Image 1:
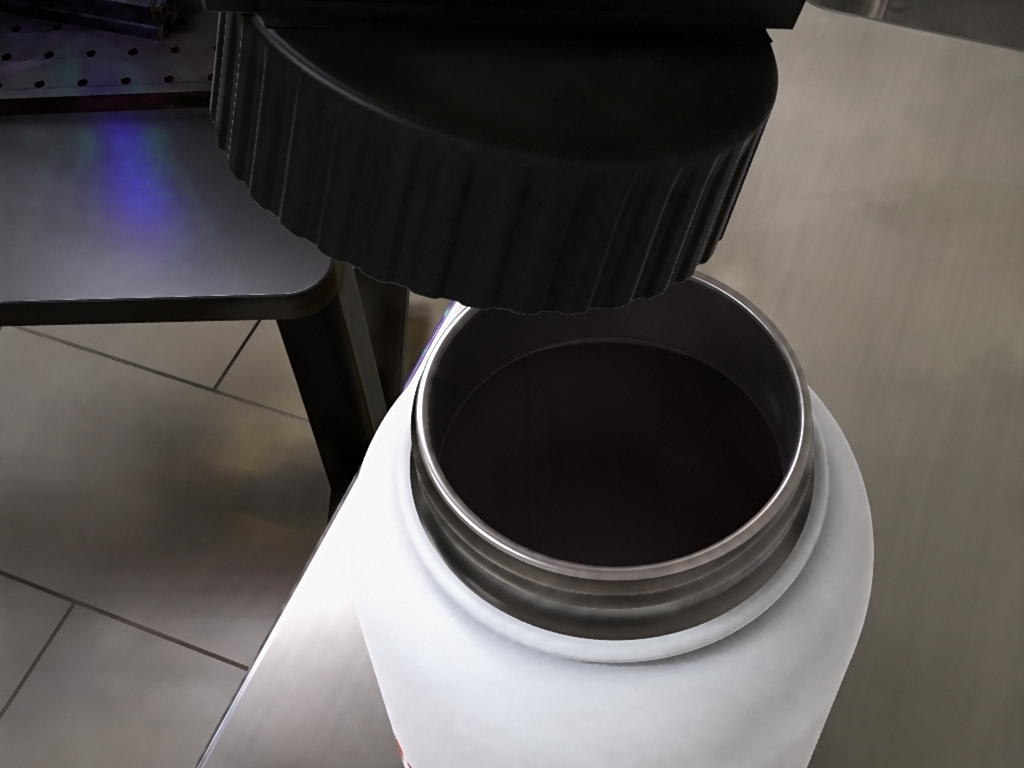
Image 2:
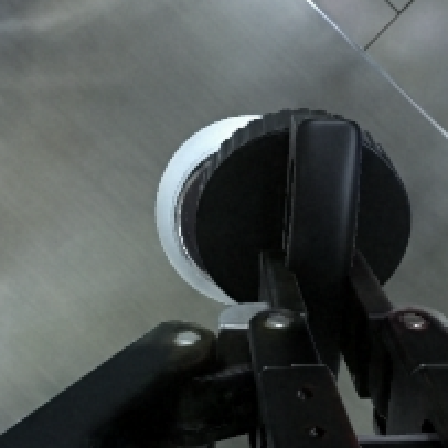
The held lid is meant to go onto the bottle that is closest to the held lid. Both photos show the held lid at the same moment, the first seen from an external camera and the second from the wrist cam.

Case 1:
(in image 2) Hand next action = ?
Swing the held lid's back end 3° left and 18° toward the top of the picture, pivoting on its leading end. Shift the held lid 19.6 mm left and 11.3 mm toward the bottom of the picture. Then guide it straight on.
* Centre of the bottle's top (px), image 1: [612, 400]
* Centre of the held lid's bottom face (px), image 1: [477, 140]
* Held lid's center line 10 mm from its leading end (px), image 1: [494, 75]
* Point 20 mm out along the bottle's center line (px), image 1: [615, 315]
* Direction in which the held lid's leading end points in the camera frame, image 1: [-0.23, 0.70, 0.67]
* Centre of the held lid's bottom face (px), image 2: [297, 204]
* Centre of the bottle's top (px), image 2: [246, 222]
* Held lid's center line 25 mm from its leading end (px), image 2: [304, 237]
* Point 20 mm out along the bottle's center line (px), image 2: [243, 229]
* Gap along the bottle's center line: 39.9 mm
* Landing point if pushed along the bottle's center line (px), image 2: [294, 195]
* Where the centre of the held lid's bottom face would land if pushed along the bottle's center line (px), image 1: [493, 330]
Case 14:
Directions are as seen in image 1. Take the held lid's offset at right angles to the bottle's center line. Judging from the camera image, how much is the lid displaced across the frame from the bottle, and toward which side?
17.7 mm toward the left
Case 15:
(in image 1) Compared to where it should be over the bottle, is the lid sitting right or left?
left
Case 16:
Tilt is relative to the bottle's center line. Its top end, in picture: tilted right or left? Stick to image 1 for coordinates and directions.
right
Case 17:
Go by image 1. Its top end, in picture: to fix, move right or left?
left
